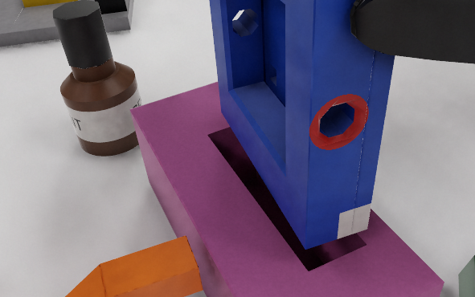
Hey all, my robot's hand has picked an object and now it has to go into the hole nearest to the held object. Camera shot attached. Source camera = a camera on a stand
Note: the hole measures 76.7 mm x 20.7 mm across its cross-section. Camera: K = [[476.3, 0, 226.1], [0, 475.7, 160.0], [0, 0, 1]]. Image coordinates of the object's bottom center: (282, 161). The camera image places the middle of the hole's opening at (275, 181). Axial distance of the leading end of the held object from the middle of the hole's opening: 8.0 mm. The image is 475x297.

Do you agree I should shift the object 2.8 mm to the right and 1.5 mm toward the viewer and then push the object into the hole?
Not yet. That move goes the wrong way. Twist the object 6° anticlockwise, as seen from its rear end. Move the object 2.8 mm to the left and 1.5 mm toward the viewer. Then guide it straight in.
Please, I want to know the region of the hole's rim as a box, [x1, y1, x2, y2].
[207, 119, 367, 271]
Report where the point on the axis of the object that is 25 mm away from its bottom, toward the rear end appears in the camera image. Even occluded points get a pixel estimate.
(282, 100)
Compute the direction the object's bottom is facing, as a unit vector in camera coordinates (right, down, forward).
[0.08, 0.76, 0.64]
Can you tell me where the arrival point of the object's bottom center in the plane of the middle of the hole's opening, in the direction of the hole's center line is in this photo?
(283, 178)
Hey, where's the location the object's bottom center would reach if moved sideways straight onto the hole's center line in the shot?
(274, 164)
